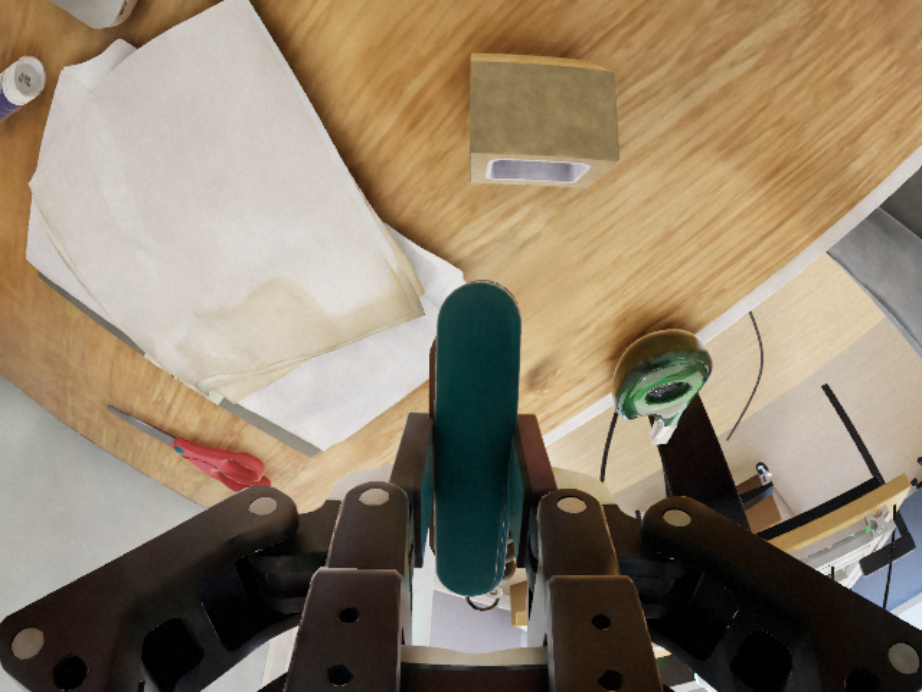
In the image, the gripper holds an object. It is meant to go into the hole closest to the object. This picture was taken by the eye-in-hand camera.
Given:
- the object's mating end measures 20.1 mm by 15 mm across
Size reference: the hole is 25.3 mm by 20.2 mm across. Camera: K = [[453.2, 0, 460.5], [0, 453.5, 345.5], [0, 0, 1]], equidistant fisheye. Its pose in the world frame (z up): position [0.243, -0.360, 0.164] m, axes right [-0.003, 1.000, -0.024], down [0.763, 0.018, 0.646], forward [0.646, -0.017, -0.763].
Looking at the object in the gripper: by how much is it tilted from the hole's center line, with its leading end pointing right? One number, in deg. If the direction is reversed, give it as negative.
0
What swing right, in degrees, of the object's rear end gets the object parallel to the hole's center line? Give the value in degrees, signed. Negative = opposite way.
0
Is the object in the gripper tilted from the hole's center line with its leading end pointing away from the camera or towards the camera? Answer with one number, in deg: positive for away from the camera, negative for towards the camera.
-4
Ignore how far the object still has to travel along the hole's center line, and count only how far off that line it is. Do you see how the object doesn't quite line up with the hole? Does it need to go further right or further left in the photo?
It needs to go further right.
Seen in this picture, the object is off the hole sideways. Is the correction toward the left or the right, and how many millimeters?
Toward the right, 13.9 mm
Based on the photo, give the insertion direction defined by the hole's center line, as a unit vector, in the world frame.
[-0.83, 0.00, -0.55]
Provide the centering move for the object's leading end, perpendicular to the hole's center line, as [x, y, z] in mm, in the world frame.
[8.3, 15.3, -12.5]
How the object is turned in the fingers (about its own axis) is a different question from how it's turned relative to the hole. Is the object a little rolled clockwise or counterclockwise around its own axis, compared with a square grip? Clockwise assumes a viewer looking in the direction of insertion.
counterclockwise
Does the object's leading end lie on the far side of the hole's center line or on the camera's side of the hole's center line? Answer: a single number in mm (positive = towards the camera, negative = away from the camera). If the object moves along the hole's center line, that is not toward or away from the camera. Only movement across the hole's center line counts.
16.3
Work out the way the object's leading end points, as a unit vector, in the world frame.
[-0.87, 0.00, -0.49]
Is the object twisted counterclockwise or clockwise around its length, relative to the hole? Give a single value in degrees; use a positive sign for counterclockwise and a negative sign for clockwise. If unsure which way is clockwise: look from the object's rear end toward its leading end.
5
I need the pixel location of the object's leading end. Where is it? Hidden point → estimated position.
x=481, y=280
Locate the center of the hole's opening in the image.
x=536, y=171
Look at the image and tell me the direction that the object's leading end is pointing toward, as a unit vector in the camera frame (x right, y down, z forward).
[0.01, -0.98, -0.19]
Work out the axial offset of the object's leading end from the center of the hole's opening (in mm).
31.9
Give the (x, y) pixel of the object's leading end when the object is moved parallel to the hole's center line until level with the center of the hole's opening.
x=483, y=153
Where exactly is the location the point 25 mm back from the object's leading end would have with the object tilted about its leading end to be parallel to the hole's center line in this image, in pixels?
x=479, y=382
